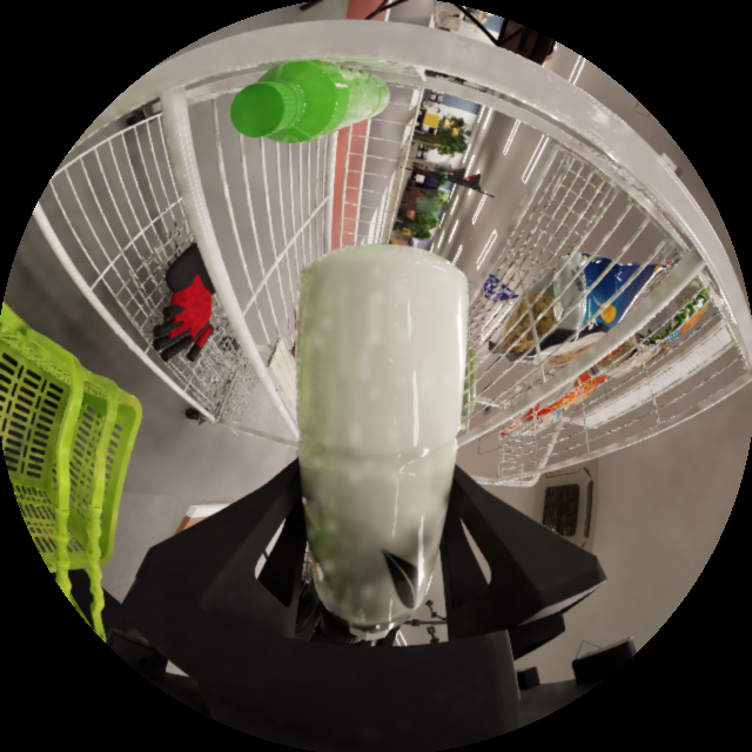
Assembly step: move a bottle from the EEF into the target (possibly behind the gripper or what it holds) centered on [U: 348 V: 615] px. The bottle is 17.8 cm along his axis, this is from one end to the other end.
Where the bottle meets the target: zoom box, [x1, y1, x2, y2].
[280, 500, 470, 690]
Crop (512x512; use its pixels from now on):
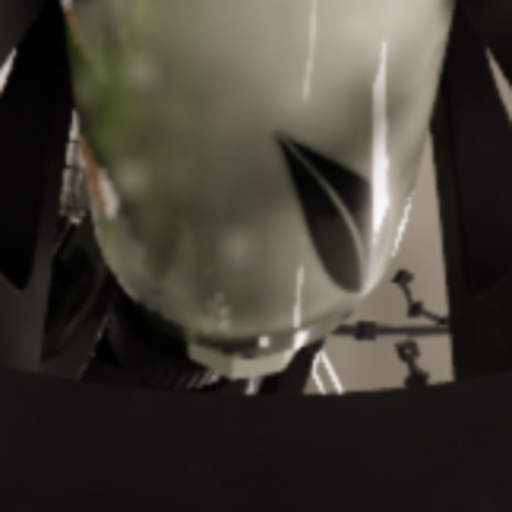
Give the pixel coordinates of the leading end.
(242, 330)
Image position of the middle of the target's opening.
(186, 312)
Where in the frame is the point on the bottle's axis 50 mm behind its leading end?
(248, 203)
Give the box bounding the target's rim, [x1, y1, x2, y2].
[122, 264, 247, 363]
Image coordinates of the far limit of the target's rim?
(210, 271)
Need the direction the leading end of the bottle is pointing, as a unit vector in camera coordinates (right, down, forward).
[-0.03, 0.99, 0.13]
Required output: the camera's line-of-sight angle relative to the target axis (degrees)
30.2 deg
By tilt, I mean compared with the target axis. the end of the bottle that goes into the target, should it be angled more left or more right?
left
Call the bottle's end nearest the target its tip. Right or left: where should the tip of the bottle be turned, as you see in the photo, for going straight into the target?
left
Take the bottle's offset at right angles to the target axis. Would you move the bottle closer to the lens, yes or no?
No
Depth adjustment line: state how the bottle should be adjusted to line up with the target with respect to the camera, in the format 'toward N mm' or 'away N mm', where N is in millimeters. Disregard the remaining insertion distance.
away 2 mm
